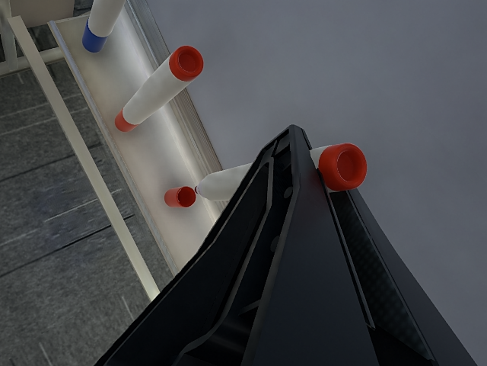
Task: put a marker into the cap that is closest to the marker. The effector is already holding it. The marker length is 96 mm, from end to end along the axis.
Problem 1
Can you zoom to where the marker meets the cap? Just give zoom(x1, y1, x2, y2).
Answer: zoom(120, 140, 220, 240)
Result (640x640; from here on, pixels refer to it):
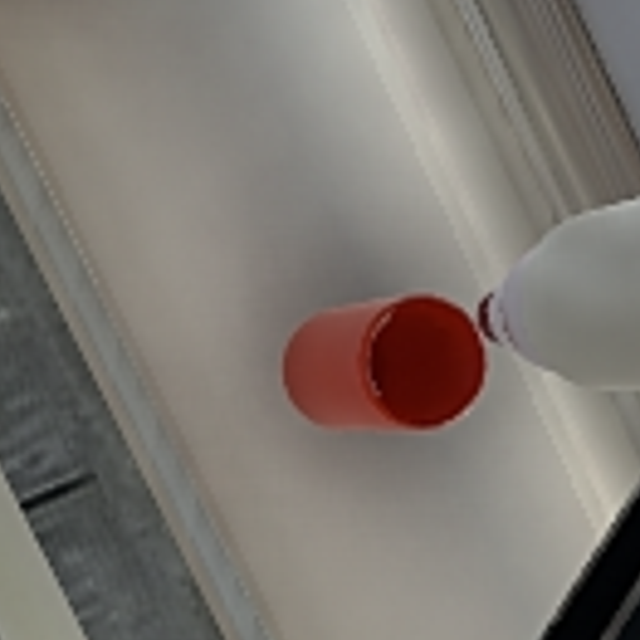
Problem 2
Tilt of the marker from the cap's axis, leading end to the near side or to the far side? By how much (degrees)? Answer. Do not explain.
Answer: 0.1° to the far side
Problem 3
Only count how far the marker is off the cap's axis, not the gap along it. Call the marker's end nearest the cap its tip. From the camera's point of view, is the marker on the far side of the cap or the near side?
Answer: The near side
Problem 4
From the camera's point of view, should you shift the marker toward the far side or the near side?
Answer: The far side
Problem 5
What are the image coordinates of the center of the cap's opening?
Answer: (424, 362)
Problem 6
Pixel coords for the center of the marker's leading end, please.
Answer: (488, 319)
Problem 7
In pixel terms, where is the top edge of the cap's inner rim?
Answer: (419, 305)
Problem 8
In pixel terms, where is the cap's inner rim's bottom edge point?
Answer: (429, 419)
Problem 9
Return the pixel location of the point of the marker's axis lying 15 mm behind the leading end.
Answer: (571, 306)
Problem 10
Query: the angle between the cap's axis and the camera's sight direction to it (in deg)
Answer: 18.7
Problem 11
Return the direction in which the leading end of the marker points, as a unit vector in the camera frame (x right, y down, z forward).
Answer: [-0.45, 0.07, 0.89]
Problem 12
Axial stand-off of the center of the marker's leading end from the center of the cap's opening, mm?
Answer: 30.3 mm
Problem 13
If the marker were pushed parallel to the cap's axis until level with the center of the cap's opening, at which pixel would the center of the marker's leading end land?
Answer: (353, 333)
